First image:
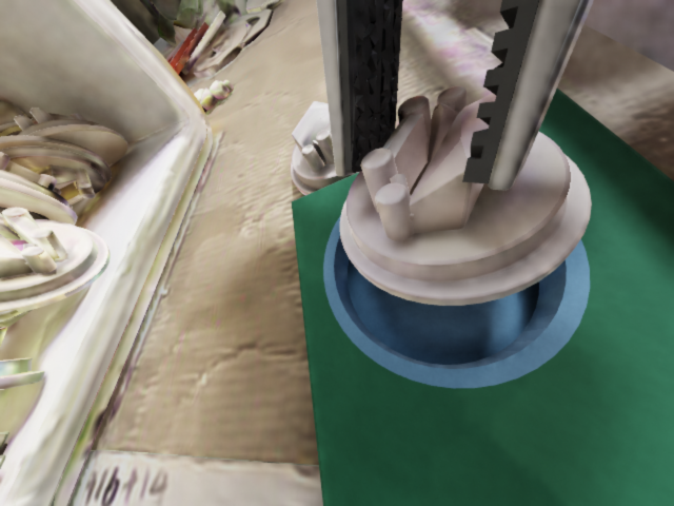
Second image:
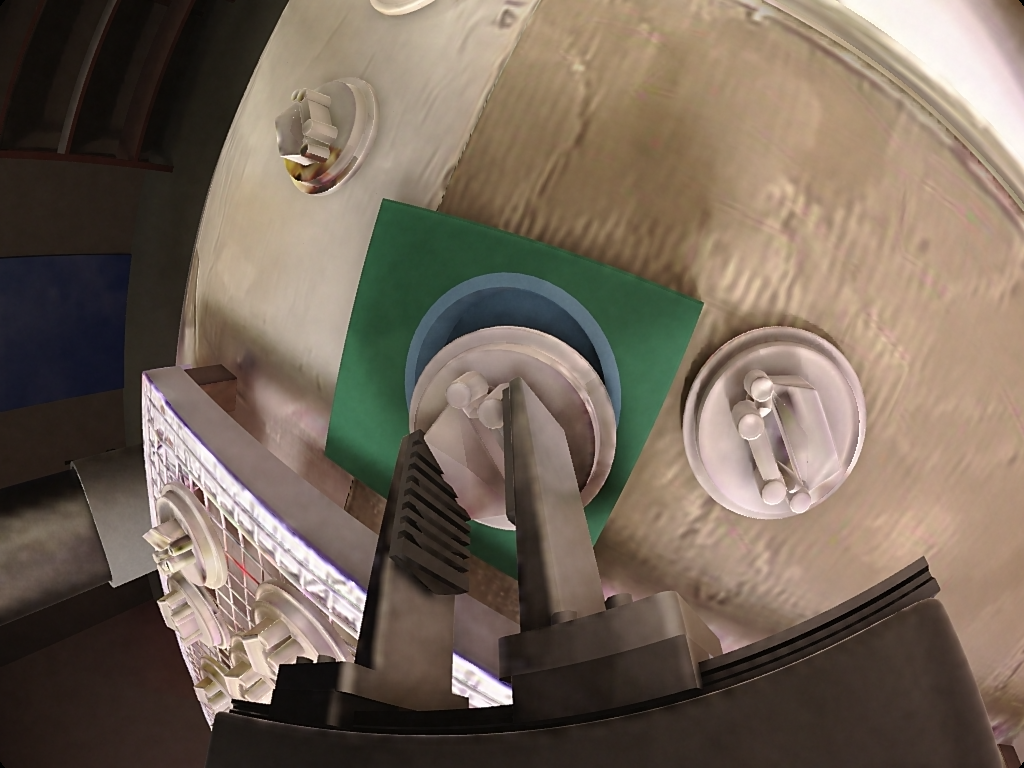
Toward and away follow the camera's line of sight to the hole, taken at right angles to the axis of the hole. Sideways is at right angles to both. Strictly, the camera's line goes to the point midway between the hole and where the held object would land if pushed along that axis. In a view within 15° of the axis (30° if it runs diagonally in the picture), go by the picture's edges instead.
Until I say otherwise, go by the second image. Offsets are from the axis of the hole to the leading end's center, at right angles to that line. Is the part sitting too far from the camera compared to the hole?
No

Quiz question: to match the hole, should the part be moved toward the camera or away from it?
Away from it

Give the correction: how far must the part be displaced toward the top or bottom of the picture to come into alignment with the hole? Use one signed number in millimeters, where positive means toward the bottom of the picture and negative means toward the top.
-13 mm

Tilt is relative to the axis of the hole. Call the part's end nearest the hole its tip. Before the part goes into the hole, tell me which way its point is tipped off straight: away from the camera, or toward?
Away

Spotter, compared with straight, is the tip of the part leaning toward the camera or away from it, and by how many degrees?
Away from the camera, 8°

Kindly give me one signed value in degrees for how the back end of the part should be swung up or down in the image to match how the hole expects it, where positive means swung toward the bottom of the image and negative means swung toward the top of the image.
-7°
